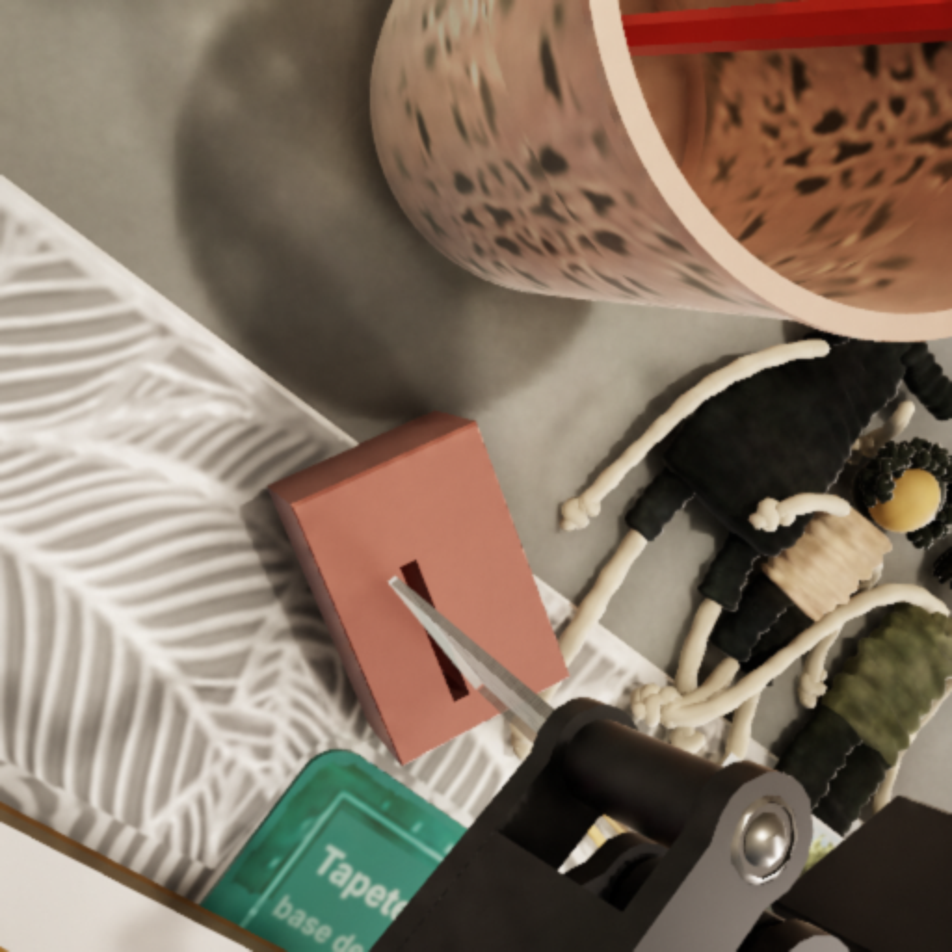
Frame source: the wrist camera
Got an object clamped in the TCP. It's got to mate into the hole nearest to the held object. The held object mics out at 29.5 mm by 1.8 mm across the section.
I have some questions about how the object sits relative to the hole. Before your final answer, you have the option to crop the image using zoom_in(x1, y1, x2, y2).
zoom_in(290, 500, 610, 820)
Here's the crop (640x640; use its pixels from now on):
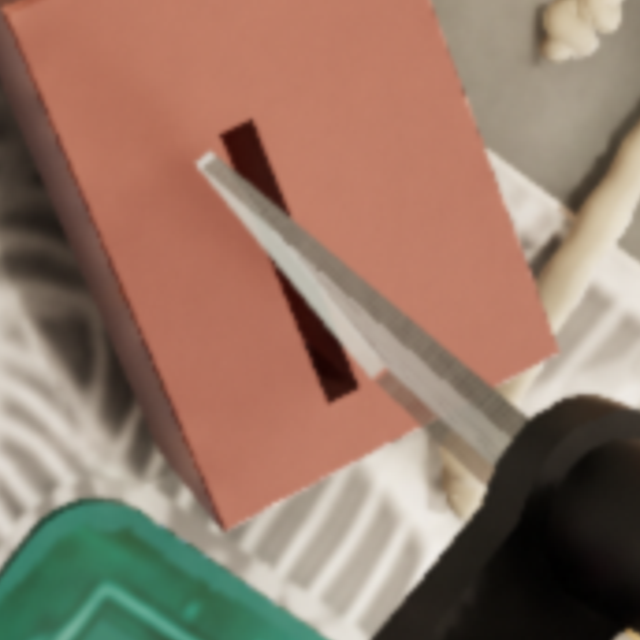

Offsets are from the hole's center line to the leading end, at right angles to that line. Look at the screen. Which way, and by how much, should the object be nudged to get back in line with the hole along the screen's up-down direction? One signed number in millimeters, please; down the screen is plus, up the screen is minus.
+1 mm

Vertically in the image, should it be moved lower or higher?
Lower

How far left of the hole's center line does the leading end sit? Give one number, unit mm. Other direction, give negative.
2

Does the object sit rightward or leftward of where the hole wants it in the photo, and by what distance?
Leftward, 2 mm

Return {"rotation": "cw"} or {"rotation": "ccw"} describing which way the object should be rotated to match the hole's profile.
{"rotation": "cw"}

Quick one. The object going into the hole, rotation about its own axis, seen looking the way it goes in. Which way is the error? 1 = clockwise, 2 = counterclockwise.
2

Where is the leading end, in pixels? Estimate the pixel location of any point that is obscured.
(284, 259)

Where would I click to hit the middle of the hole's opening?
(290, 263)

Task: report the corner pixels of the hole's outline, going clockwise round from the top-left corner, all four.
(219, 134), (252, 118), (359, 388), (328, 404)

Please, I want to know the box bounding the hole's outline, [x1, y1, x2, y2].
[219, 118, 359, 404]

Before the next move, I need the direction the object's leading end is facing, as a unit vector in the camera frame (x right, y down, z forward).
[-0.33, -0.14, 0.93]

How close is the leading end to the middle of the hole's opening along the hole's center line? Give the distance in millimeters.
3 mm

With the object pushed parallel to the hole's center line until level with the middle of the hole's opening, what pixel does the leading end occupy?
(276, 252)

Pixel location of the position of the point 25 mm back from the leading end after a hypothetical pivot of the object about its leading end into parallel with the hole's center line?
(373, 332)
